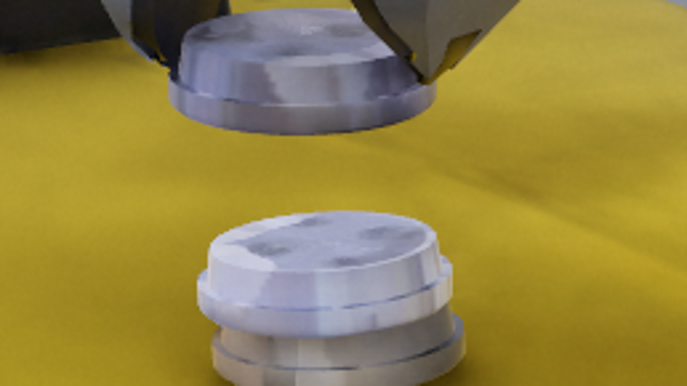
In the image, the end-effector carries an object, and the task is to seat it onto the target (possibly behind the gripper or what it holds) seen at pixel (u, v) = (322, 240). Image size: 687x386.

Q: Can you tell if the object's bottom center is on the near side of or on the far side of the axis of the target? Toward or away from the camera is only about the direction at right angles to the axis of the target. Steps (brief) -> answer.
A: Bottom at (302,101), target at (322,240)
Gap along the axis ≈ 17.6 mm
Pushed straight on, it lands at (311,274)
Its miss has a component of 33.4 px to the near side
Scale that way ≈ 2.73 px/mm
Offset = 33.4 / 2.73 = 12.2 mm
Answer: Near side
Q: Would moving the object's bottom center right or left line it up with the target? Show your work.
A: Bottom at (302,101), target at (322,240)
Gap along the axis ≈ 17.6 mm
Pushed straight on, it lands at (311,274)
Its miss has a component of 12.9 px left
Scale that way ≈ 10.03 px/mm
Offset = 12.9 / 10.03 = 1.3 mm
Answer: Right
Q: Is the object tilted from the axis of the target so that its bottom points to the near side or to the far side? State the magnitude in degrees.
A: Far side, 2°
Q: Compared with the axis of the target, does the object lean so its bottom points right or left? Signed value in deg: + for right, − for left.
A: -3
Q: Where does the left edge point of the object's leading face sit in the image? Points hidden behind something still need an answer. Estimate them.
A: (168,102)
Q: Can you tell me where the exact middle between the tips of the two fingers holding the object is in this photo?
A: (302,98)
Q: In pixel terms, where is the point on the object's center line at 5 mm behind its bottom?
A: (302,51)
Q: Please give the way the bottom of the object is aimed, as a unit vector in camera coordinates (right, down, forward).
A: [0.04, 0.95, 0.32]
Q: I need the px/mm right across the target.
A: 9.9
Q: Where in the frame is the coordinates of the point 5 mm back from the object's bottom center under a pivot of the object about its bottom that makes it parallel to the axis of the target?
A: (299,51)
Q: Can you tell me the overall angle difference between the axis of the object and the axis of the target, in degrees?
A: 3°
